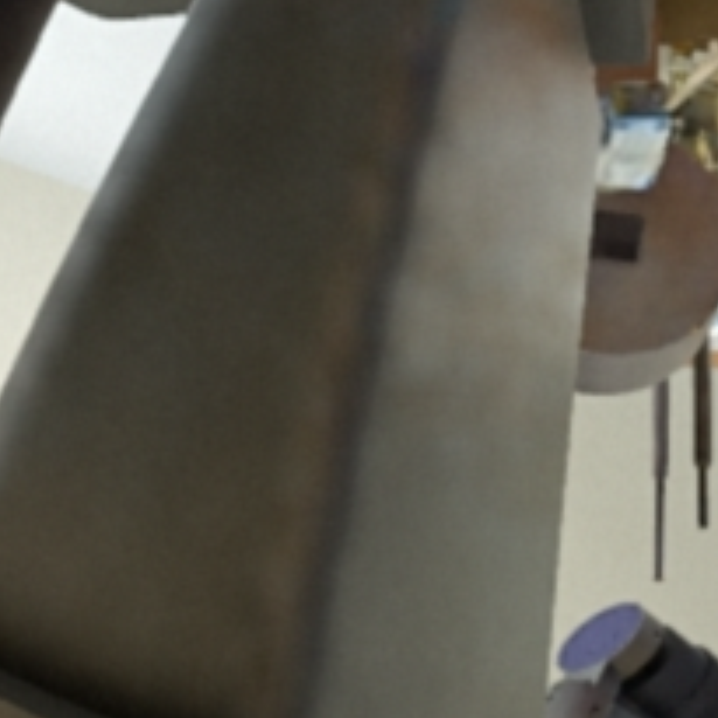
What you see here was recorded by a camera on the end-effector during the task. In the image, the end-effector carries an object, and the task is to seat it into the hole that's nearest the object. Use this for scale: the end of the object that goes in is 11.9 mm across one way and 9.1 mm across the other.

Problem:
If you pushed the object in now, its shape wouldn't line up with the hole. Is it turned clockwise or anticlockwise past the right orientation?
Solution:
It's turned anticlockwise past it.

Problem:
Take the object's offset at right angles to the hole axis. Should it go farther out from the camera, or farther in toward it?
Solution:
Farther in toward the camera, 3.4 mm.
